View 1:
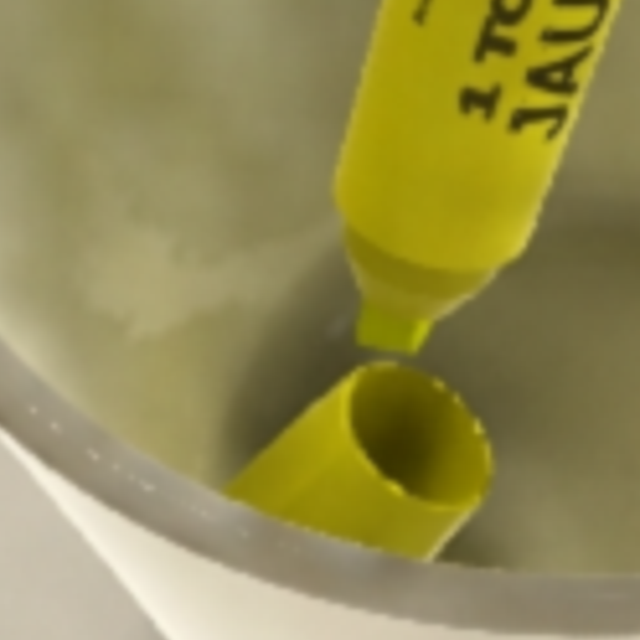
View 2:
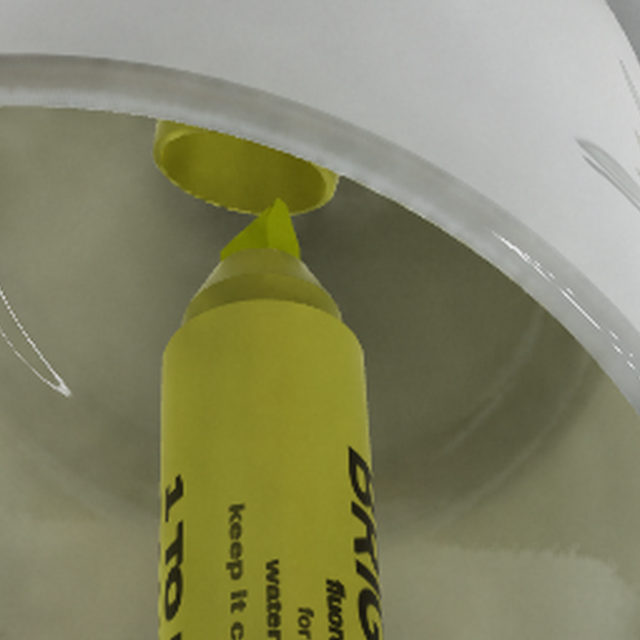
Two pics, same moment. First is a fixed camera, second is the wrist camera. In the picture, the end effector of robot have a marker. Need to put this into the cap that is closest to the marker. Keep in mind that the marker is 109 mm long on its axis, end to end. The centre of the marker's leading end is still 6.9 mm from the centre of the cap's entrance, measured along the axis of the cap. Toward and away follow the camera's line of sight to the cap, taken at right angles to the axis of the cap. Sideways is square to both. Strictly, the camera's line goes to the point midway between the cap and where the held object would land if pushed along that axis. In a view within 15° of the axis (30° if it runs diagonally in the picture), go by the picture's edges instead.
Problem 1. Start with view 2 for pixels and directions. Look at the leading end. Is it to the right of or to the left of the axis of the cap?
Right

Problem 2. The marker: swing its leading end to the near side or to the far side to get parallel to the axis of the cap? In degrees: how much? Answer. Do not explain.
18° to the near side

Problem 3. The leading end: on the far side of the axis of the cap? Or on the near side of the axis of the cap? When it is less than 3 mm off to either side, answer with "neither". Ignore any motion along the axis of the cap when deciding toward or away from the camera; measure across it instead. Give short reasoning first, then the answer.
View 2: leading end at [264, 210], cap at [243, 173]
View 1: leading end at [379, 352], cap at [419, 435]
Let g be the gap along the axis, d the offset away from view 2's camera, and s the offset to the right in view 2
s ≈ 2.4 mm
In view 2 it looks 2.5 mm out along the axis: 0.9 g + 0.44 d = 2.5
In view 1 it looks -7.3 mm across the axis (down is positive): 0.67 d - 0.74 s = -7.3
Solving: g = 6.8 mm, d = -8.2 mm
So: Near side

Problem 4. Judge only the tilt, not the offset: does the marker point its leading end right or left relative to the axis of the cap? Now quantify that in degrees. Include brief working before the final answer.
Leading end at [264, 210]
30 mm back along its center line: [272, 507]
If it were straight, that would be at [189, 549]
The difference has a component of 69.7 px right
At about 12.99 px/mm, that's 69.7 / 12.99 = 5.4 mm
Its tail end leans asin(5.4 / 30) = 10° that way, so its leading end points left
So: 10° left
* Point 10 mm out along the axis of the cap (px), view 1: [485, 369]
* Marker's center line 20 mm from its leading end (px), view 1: [440, 163]
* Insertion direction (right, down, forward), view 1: [-0.65, 0.60, 0.46]
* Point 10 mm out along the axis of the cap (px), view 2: [220, 277]
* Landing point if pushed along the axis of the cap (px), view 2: [280, 137]
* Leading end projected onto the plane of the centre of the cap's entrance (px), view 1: [334, 398]
